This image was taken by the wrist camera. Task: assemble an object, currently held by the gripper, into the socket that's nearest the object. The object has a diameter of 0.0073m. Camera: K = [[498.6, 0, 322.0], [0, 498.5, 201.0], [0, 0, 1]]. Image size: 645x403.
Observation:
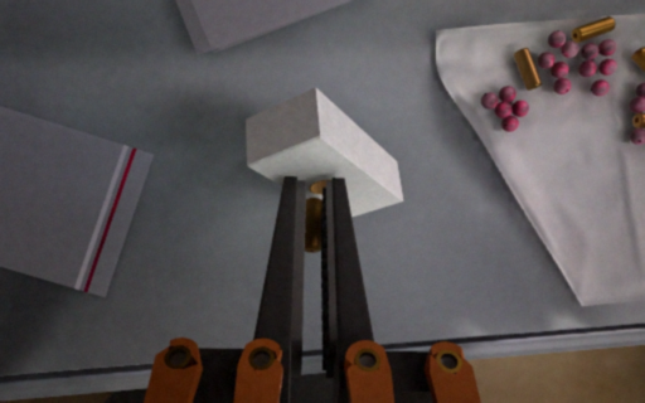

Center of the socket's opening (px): (325, 187)
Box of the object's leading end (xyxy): [304, 196, 324, 203]
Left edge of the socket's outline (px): (310, 188)
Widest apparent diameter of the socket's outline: 30 px
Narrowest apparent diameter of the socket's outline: 13 px
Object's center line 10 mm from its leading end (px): (312, 225)
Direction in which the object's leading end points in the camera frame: [0.06, -0.94, 0.34]
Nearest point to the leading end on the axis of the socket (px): (326, 195)
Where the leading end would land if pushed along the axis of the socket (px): (313, 191)
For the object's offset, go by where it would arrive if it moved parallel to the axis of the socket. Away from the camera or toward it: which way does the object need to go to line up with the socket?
toward
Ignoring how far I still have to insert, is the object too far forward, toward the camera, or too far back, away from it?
It's too far back.
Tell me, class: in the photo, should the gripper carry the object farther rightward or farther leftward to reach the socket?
It should carry it farther rightward.
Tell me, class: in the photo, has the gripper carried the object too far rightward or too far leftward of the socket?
It has carried it too far leftward.
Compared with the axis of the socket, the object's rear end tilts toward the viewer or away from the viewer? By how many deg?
Away, 4°
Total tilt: 9°
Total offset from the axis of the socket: 5.5 mm
